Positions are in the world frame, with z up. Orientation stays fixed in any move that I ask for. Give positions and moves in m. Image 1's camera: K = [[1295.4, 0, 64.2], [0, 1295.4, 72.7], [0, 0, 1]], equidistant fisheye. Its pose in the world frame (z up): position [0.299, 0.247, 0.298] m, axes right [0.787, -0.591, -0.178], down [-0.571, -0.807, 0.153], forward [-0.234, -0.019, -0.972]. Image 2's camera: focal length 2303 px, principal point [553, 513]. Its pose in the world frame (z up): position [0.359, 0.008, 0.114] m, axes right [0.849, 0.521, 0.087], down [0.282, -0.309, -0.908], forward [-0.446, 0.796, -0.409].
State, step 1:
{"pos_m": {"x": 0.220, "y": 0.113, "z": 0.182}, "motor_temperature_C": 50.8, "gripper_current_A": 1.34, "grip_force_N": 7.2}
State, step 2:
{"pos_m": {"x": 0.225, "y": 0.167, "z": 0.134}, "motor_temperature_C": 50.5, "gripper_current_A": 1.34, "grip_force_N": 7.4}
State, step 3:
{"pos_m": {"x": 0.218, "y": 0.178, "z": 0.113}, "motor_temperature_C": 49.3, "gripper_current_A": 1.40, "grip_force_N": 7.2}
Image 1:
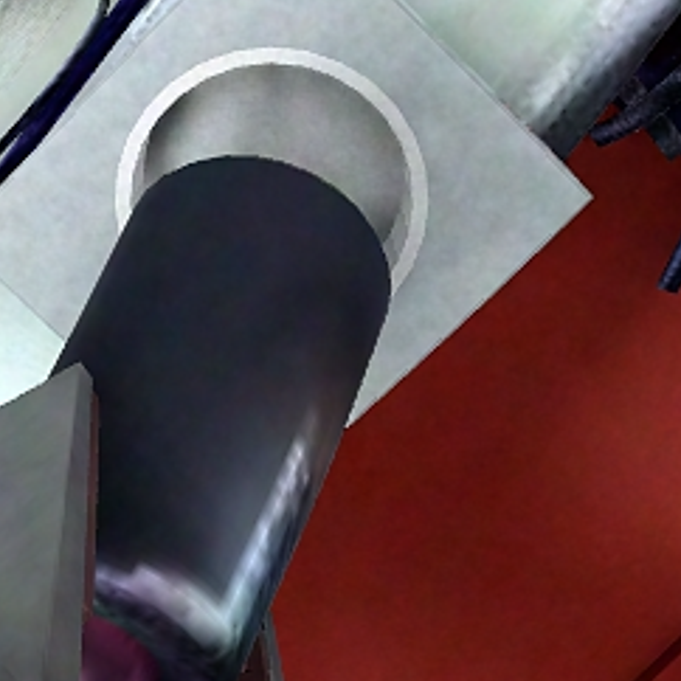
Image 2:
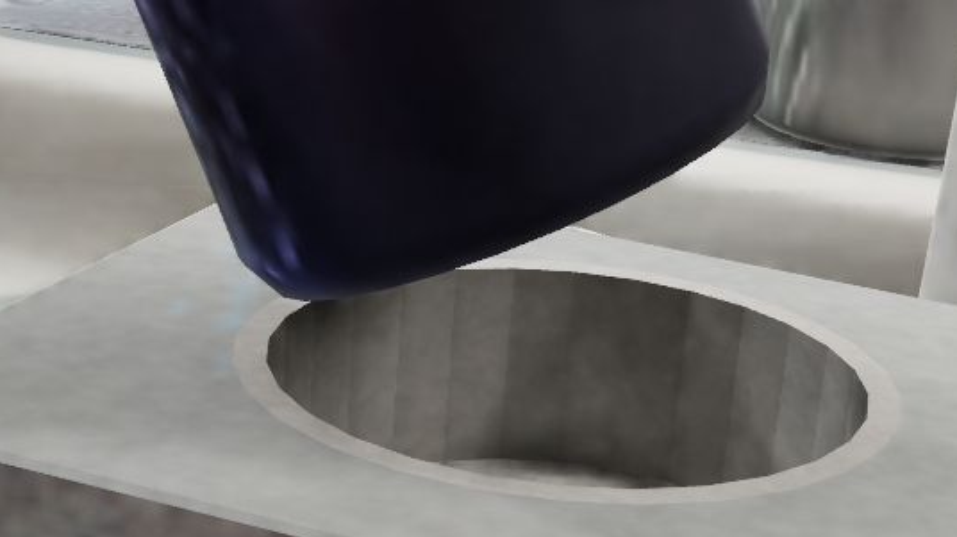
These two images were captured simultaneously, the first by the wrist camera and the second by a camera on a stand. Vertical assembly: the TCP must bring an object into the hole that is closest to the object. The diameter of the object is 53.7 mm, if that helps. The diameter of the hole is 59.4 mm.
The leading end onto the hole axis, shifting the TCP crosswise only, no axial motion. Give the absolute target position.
{"x": 0.223, "y": 0.182, "z": 0.113}
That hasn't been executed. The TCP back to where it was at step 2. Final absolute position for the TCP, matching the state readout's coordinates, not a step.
{"x": 0.225, "y": 0.167, "z": 0.134}
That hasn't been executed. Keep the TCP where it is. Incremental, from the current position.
{"x": 0.000, "y": 0.000, "z": 0.000}
